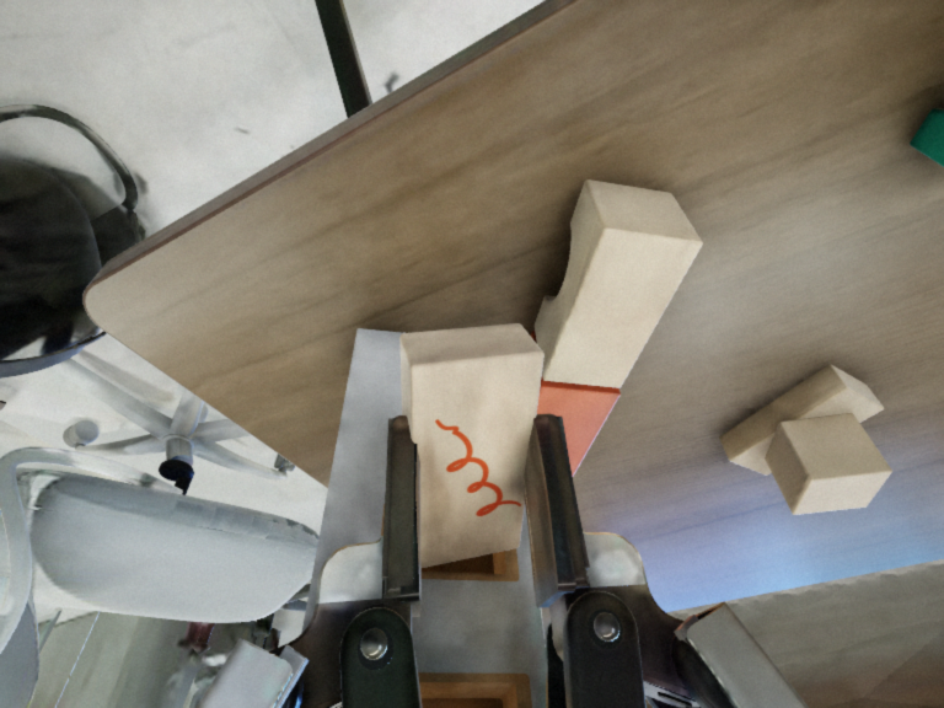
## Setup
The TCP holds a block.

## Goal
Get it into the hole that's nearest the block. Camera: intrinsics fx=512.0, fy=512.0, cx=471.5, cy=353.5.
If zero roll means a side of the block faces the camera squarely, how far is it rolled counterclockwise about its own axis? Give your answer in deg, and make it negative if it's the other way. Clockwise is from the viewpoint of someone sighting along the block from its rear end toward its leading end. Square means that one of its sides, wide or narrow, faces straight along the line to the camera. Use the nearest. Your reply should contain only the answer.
+17

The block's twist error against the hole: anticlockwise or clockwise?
The twist error is anticlockwise.

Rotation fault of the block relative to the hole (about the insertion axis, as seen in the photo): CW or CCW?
CCW

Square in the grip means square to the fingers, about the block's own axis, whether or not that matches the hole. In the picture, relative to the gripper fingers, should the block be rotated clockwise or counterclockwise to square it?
It should be rotated clockwise.

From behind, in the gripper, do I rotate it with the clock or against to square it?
with

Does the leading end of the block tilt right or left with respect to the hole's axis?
right

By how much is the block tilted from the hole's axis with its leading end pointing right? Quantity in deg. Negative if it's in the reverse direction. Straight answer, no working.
+11

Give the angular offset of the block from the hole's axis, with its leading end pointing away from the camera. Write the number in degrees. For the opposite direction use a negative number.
-13

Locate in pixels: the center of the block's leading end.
(461, 537)

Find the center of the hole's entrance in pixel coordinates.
(449, 540)

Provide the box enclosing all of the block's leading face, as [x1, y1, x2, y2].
[405, 507, 520, 571]

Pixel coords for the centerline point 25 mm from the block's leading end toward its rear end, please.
(465, 467)

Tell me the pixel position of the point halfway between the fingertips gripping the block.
(471, 432)

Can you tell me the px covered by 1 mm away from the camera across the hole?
3.4

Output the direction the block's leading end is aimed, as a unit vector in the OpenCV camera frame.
[-0.04, 0.87, 0.49]

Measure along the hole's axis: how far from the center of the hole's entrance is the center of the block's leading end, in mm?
3.7 mm

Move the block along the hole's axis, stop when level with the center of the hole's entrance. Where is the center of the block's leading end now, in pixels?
(459, 543)

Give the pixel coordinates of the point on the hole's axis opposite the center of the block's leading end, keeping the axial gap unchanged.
(451, 534)
